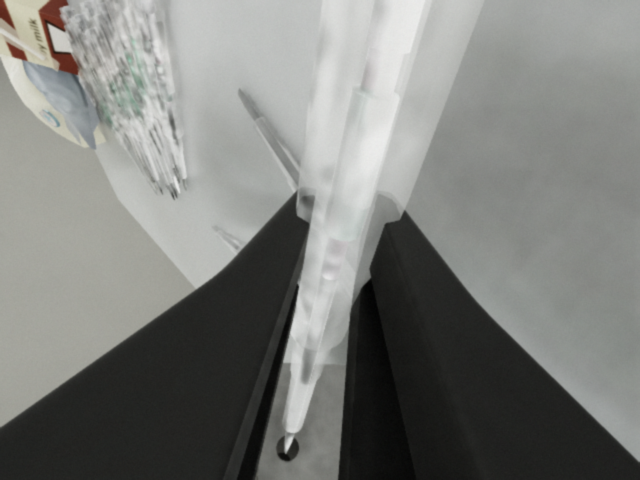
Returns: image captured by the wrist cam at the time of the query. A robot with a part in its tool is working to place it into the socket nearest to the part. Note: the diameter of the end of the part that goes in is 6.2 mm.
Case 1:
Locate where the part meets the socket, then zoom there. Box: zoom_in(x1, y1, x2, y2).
zoom_in(230, 380, 330, 480)
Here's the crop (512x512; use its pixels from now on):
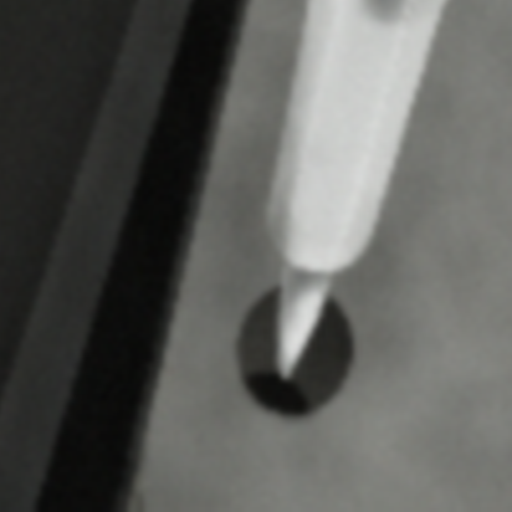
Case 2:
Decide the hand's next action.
Tilt the part's tail end 13.1 degrees down in the image, pivoting on its leading end. Shift the part 0.5 mm right. Then slide it straight in.
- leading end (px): (289, 341)
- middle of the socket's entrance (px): (295, 348)
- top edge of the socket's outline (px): (298, 283)
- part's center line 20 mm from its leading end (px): (327, 190)
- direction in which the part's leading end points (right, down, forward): [-0.16, 0.76, 0.62]
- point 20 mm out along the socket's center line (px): (319, 288)
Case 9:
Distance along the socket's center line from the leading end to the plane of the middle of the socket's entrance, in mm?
Can't tell exactly from nearly end-on: probably 0 to 6 mm. A look from the side would settle it.
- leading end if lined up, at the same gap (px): (297, 342)
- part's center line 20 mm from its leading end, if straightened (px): (313, 279)
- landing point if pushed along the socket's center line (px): (287, 348)
